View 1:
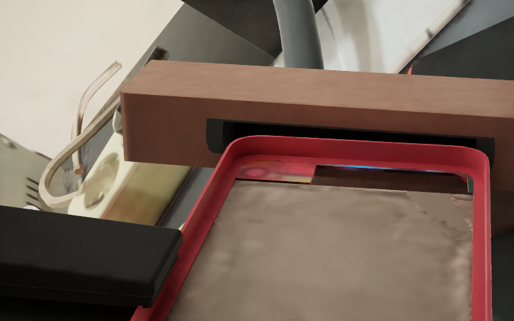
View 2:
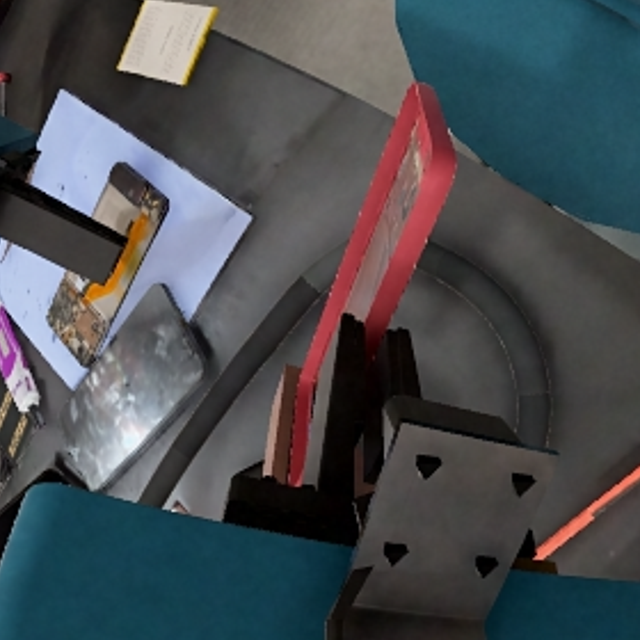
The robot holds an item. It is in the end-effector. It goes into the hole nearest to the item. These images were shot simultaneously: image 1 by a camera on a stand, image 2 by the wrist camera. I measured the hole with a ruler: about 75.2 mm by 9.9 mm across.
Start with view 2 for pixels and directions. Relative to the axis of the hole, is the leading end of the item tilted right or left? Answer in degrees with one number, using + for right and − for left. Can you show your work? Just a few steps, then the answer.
Leading end at [300, 443]
50 mm back along its center line: [333, 359]
If it were straight, that would be at [331, 360]
The difference has a component of 1.2 px right
At about 2.68 px/mm, that's 1.2 / 2.68 = 0.4 mm
Its back end leans asin(0.4 / 50) = 0° that way
Answer: 0
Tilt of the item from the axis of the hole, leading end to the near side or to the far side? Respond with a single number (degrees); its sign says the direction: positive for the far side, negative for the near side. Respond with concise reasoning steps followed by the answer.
If it were straight, the item would be seen about 41° from end-on
It's seen about 42° from end-on
Its back end leans 42 - 41 = 1° to the far side, so its leading end points to the near side
Answer: -1
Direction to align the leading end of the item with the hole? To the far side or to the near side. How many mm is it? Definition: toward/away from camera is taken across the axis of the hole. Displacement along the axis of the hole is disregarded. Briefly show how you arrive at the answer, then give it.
View 2: leading end at [300, 443], hole at [299, 467]
View 1: leading end at [358, 151], hole at [346, 145]
Let g be the gap along the axis, d the offset away from view 2's camera, and s the offset to the right in view 2
s ≈ -3.7 mm
In view 2 it looks 9.8 mm out along the axis: 0.63 g + 0.78 d + 0.01 s = 9.8
In view 1 it looks 3.9 mm across the axis (right is positive): 1.0 d + 0.08 s = 3.9
Solving: g = 10.4 mm, d = 4.2 mm
Answer: Near side, 4.2 mm
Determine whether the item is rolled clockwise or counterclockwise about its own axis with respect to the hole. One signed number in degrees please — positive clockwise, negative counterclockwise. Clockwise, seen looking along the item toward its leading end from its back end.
-1
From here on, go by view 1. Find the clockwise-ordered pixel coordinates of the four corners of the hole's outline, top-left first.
[222, 121], [477, 138], [474, 170], [223, 151]
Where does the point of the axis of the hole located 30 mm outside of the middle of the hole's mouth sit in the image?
[331, 187]
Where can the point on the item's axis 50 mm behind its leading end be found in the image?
[337, 232]
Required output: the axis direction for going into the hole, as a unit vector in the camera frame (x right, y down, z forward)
[0.21, -0.39, 0.90]
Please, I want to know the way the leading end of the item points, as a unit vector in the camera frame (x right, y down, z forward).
[0.19, -0.40, 0.90]
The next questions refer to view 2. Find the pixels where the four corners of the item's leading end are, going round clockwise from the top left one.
[297, 389], [311, 392], [304, 505], [286, 501]
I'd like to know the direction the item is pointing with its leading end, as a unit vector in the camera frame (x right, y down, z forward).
[-0.33, 0.72, 0.61]
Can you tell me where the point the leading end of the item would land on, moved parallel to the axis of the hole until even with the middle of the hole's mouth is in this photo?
[294, 457]
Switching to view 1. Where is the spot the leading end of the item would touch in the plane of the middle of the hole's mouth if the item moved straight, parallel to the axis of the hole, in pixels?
[363, 138]
